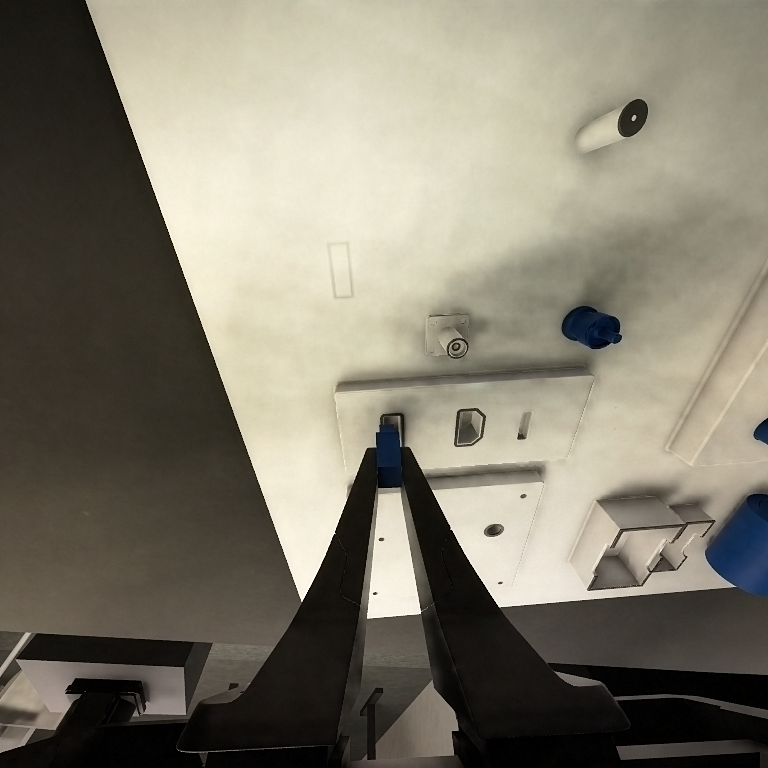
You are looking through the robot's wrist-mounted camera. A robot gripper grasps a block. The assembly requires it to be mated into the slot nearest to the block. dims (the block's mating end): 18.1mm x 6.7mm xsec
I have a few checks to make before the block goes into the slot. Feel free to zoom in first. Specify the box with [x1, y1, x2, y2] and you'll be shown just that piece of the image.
[330, 400, 450, 520]
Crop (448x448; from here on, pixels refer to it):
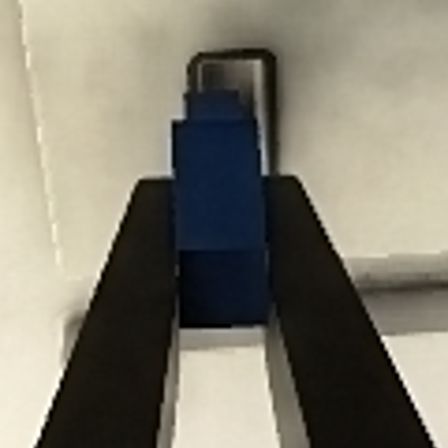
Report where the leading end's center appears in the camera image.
[213, 156]
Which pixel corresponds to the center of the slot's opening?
[234, 125]
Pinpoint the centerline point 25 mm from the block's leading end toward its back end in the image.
[221, 285]
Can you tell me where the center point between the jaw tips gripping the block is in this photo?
[208, 196]
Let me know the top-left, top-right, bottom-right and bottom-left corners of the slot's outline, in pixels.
[201, 64], [262, 60], [265, 181], [207, 185]
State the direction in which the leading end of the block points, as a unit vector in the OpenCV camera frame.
[-0.03, -0.32, 0.95]
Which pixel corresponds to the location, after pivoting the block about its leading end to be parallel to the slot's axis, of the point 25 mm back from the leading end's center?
[228, 315]
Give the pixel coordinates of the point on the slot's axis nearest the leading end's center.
[237, 151]
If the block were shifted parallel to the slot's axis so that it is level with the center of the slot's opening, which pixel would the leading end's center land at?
[210, 130]
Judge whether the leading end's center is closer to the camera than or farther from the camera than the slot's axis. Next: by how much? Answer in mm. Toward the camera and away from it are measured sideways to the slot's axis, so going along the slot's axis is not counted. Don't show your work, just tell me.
0 mm
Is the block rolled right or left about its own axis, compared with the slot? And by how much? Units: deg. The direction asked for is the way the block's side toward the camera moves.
right, 2°
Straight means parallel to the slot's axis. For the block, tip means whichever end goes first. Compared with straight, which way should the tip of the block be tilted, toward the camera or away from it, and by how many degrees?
Toward the camera, 9°
